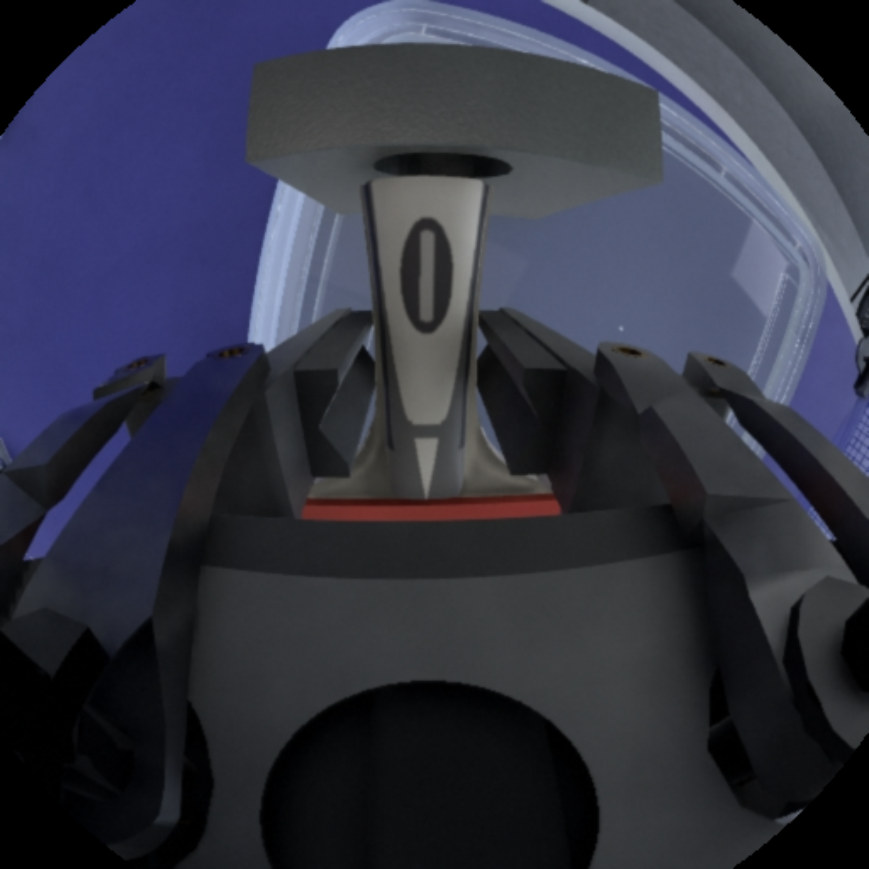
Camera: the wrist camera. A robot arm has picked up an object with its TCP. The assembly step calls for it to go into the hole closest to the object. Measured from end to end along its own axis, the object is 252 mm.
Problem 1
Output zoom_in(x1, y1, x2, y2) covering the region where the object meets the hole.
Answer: zoom_in(130, 90, 640, 600)
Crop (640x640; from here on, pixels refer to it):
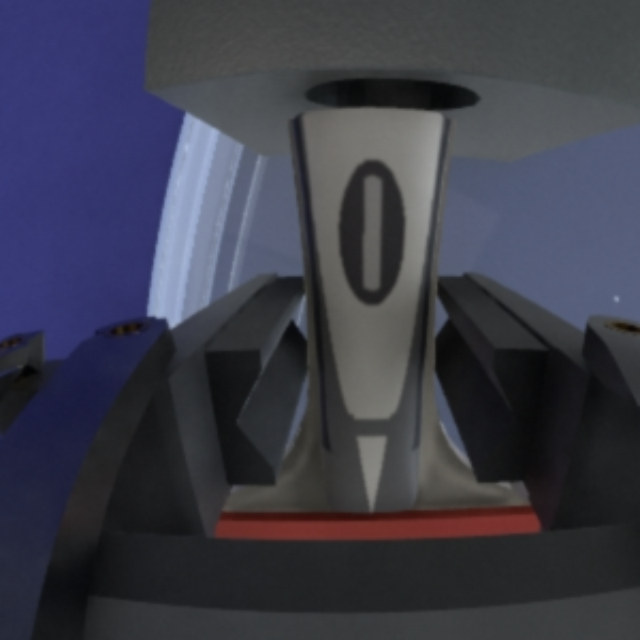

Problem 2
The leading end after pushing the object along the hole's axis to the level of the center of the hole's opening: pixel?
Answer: (371, 98)

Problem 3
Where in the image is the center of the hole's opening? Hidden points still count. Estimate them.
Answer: (392, 95)

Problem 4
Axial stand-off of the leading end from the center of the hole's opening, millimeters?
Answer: 4.4 mm

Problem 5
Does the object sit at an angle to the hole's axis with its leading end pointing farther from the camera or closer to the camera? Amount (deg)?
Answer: 3° closer

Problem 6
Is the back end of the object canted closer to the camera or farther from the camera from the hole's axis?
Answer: farther

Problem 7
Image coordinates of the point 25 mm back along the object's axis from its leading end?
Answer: (371, 227)

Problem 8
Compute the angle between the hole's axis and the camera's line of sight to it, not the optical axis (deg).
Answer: 74

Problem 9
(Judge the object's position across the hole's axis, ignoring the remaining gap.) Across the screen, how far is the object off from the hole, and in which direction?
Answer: 4.3 mm to the left

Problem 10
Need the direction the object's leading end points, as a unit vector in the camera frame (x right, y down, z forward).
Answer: [0.01, -0.87, -0.50]

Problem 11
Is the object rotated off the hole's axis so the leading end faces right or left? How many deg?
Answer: 0°

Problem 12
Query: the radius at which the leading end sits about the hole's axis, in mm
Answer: 4.9
